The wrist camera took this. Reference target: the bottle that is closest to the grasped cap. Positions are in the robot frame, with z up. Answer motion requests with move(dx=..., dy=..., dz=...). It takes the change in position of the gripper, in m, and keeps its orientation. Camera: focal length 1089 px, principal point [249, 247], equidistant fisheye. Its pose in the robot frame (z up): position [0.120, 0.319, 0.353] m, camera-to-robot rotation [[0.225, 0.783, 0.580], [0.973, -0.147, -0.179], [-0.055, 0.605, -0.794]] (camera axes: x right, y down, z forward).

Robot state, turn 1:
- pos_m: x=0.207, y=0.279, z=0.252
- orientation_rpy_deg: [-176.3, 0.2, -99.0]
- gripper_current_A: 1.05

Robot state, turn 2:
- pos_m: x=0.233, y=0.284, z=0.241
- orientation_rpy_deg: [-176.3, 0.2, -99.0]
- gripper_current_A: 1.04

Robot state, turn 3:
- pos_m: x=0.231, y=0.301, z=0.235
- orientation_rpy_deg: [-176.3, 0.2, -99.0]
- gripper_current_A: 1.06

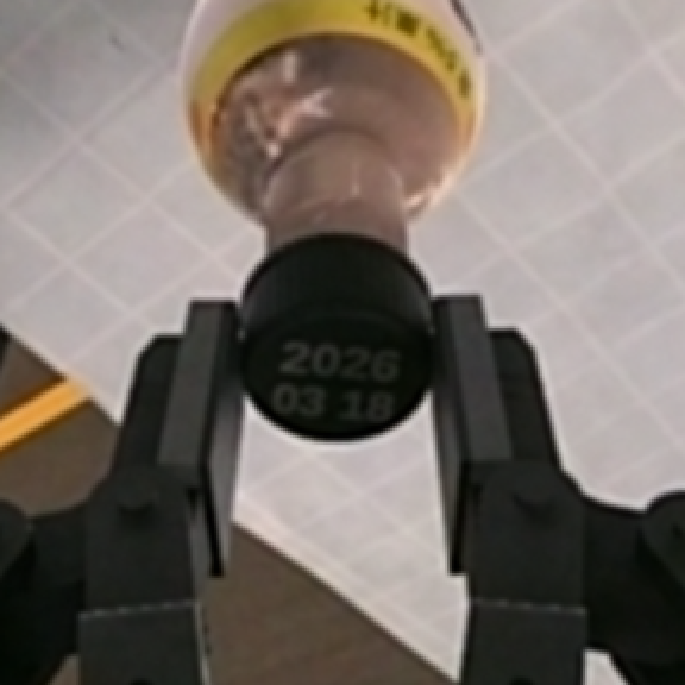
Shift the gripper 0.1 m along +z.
move(dx=0.000, dy=0.000, dz=0.100)

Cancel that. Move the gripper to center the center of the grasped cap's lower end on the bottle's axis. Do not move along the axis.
move(dx=0.003, dy=0.000, dz=0.000)

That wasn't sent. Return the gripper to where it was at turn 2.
move(dx=0.002, dy=-0.017, dz=0.006)
